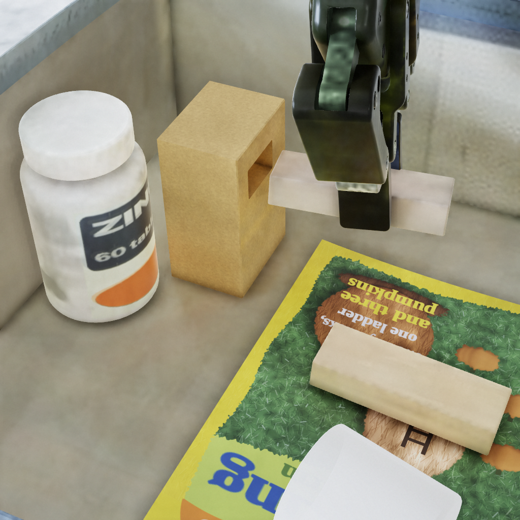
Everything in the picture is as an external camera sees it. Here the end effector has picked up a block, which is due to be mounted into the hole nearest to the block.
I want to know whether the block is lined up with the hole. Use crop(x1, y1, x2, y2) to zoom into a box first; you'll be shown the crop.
crop(170, 0, 490, 320)
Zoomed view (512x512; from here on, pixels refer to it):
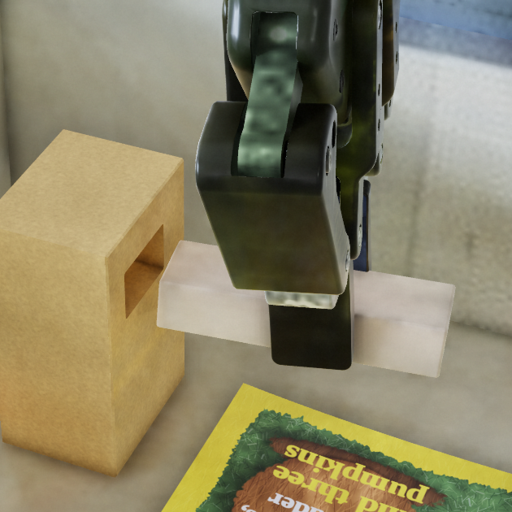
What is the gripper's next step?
Tilt the block's rear end 5 degrees toward the bottom of the picture and 10 degrees nearer to the camera, pivoting on its leading end. Turn it 8 degrees anticlockwise, as seen from its rear end. Move the block 1.4 mm toward the top of the picture and 1.2 mm nearer to the camera. Then slide it straight in.
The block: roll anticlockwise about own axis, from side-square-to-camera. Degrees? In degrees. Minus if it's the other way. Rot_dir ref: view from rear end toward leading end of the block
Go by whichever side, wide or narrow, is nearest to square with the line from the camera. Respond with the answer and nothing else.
31
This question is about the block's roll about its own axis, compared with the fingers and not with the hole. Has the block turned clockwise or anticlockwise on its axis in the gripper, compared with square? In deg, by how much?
Clockwise, 8 degrees
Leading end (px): (167, 282)
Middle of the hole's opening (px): (144, 271)
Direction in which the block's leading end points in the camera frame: [-0.97, -0.18, 0.17]
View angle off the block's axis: 80 degrees
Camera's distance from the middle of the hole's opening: 44.6 cm
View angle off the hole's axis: 70 degrees
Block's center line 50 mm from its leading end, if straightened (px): (339, 328)
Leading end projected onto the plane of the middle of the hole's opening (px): (144, 276)
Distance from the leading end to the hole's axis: 1.8 mm
